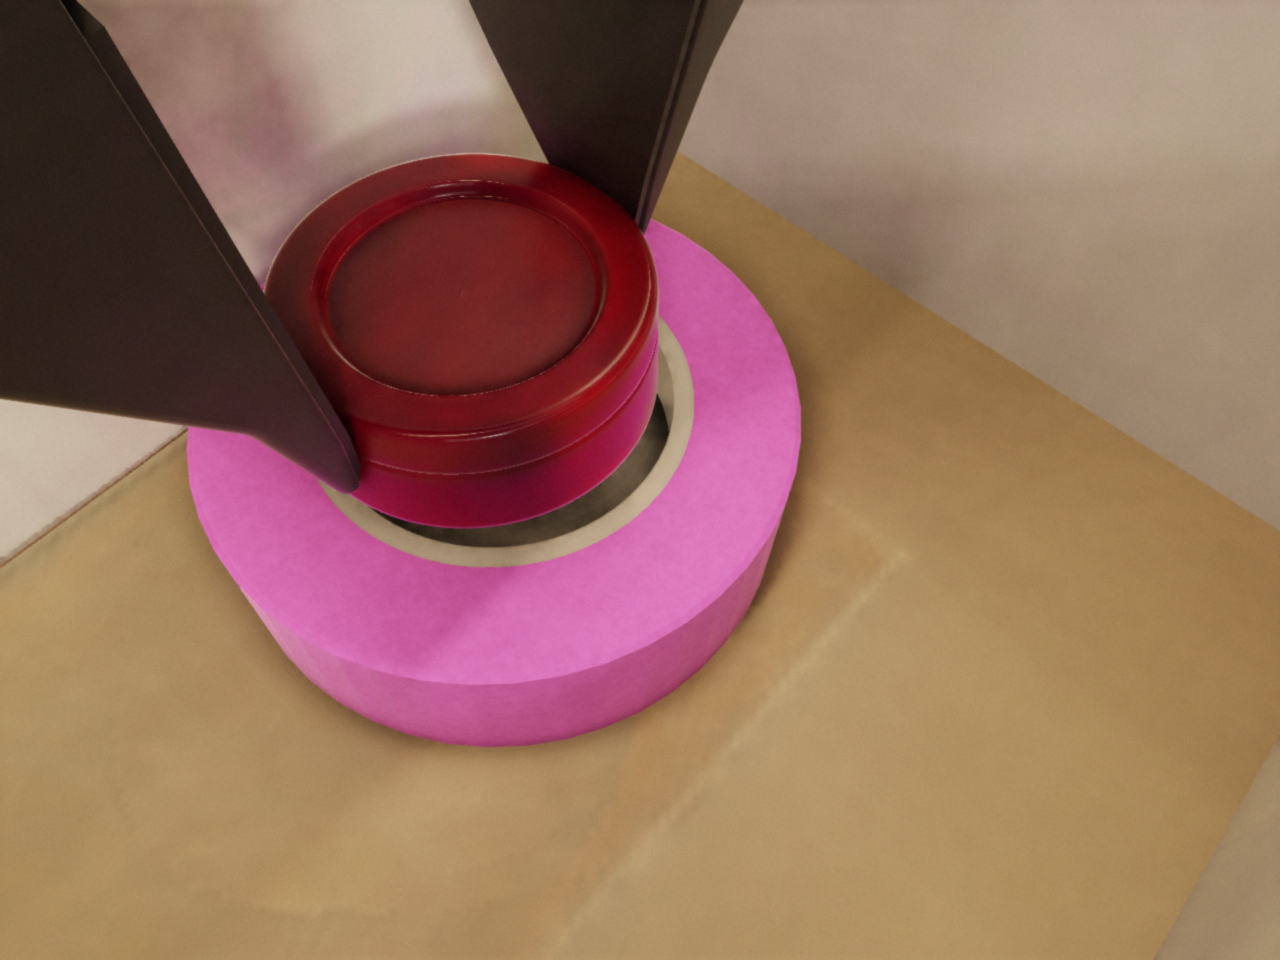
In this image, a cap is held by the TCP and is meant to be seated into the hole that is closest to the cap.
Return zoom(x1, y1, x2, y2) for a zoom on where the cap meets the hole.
zoom(50, 20, 810, 780)
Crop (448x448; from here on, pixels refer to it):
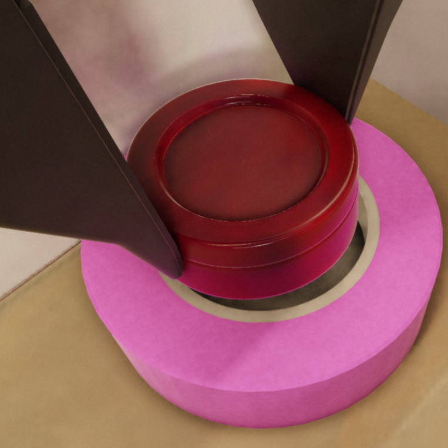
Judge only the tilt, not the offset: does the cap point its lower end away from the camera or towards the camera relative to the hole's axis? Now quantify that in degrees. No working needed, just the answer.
1° towards
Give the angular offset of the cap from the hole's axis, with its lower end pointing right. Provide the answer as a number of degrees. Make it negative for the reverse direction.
+1
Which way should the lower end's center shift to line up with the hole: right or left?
right
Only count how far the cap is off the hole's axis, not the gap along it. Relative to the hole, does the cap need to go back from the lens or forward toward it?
Back from the lens, 2 mm.
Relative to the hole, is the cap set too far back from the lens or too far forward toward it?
Too far forward toward the lens, 2 mm.
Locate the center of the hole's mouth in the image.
(265, 220)
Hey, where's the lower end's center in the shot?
(253, 209)
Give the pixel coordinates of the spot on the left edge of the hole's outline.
(160, 234)
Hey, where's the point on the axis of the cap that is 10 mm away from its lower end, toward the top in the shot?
(247, 177)
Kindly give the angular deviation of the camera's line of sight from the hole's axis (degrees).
38
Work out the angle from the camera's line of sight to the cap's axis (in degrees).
40
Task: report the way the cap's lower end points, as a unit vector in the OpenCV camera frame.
[-0.02, 0.54, 0.84]
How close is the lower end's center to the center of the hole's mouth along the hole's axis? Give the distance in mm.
7 mm
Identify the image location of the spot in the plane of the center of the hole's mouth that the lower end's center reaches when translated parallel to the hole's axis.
(256, 229)
